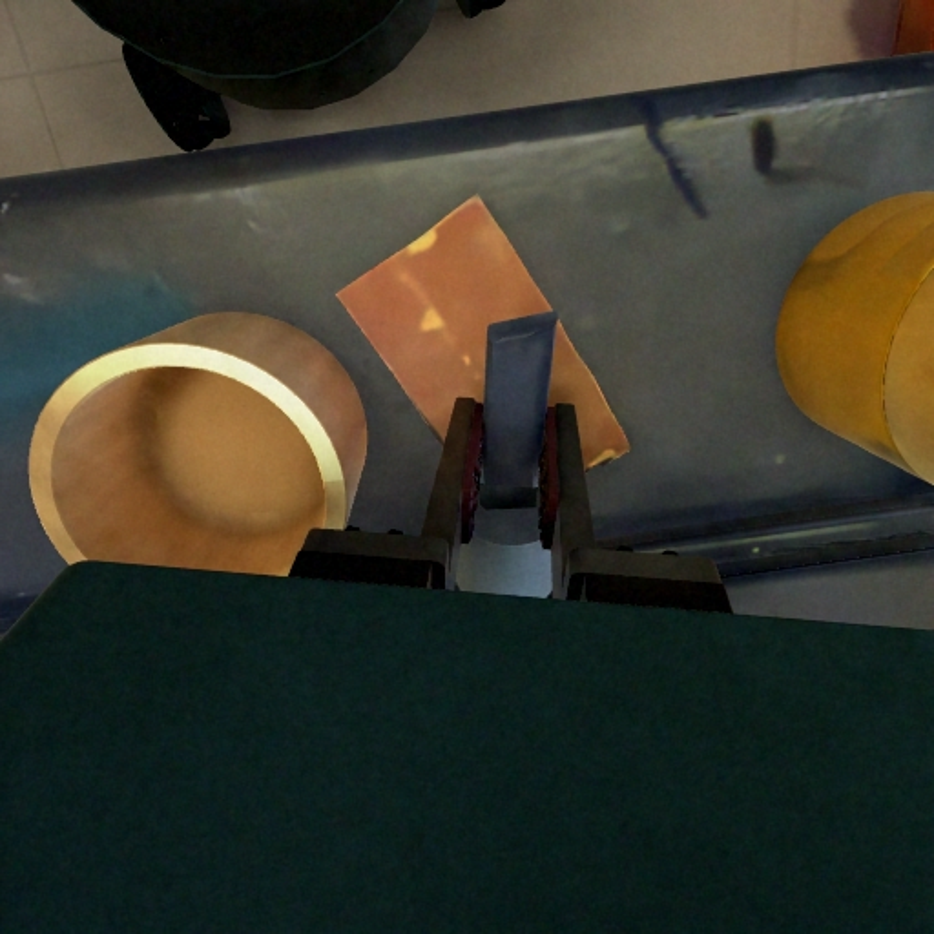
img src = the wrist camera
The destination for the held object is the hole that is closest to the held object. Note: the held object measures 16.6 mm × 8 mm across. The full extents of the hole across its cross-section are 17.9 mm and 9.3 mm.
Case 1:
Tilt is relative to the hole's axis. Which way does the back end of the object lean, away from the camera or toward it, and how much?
Away from the camera, 10 degrees.

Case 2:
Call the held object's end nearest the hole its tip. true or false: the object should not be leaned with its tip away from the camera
false

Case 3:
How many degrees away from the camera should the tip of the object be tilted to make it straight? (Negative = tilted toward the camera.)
10°

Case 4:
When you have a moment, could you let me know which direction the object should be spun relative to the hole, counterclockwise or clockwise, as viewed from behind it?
Counterclockwise

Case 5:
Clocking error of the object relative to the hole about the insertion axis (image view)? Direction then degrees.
CW 8 deg

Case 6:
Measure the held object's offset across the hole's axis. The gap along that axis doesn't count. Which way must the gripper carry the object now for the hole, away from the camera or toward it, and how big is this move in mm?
Toward the camera, 3.1 mm.

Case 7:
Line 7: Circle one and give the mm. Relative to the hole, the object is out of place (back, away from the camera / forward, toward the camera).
Back, away from the camera, 3.1 mm
